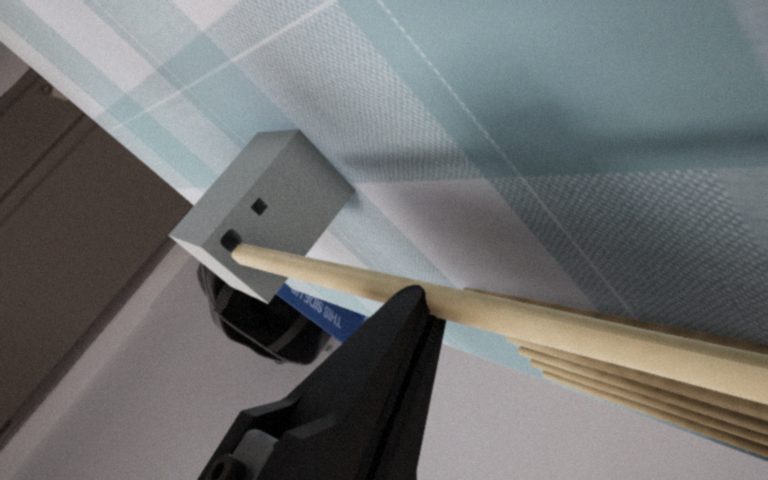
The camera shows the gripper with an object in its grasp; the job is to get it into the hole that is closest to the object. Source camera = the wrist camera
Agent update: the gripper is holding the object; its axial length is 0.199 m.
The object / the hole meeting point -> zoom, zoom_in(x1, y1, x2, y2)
zoom_in(180, 180, 320, 320)
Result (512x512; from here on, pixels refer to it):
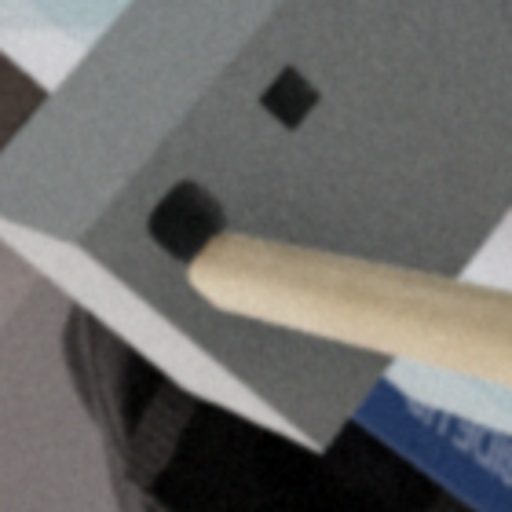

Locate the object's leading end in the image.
(223, 270)

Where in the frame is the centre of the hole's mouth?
(188, 221)

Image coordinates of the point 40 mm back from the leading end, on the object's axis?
(427, 319)

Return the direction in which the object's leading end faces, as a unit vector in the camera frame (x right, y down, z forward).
[-0.55, -0.07, 0.83]

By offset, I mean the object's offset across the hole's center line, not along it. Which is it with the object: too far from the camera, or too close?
Too close to the camera, 2.4 mm.

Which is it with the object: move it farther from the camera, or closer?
Move it farther from the camera, 2.4 mm.

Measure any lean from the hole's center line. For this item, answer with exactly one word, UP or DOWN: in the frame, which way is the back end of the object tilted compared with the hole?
UP

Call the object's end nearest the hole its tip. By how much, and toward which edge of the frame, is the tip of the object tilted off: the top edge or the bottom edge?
2° toward the bottom edge

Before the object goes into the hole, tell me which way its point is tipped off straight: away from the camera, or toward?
Away

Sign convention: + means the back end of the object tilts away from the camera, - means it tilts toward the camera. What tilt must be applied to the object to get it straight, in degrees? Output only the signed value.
+2
